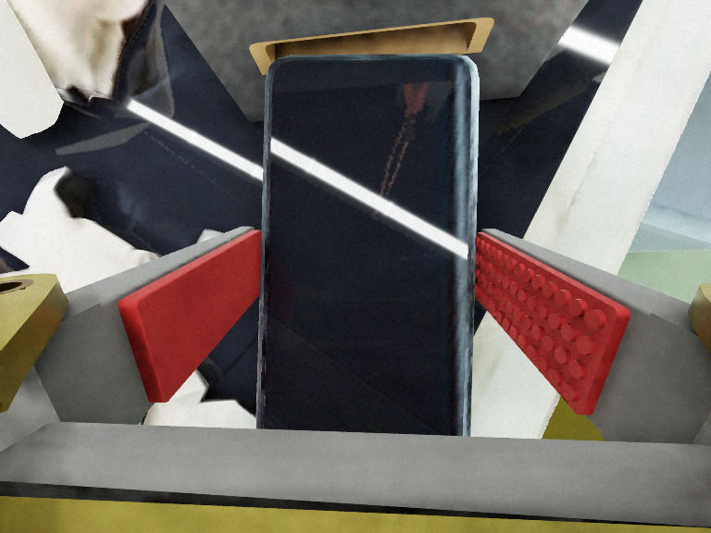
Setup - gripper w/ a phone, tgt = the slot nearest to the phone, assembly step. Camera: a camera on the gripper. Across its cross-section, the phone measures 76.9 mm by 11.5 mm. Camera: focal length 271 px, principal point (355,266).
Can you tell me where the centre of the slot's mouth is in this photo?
(368,48)

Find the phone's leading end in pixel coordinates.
(370,63)

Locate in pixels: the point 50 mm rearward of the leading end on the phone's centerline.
(367,194)

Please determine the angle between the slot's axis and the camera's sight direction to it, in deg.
45°

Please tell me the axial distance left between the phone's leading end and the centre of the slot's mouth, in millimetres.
7.2 mm

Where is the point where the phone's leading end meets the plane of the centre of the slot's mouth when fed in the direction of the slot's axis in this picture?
(369,46)

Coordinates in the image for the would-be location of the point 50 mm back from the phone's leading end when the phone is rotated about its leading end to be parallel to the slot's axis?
(378,190)

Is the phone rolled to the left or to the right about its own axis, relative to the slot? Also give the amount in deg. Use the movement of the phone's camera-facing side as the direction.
right, 1°

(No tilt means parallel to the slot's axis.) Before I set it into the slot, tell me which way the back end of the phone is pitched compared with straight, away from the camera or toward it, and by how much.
Away from the camera by 3°

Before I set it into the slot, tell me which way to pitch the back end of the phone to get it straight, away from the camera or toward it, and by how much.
Toward the camera by 3°
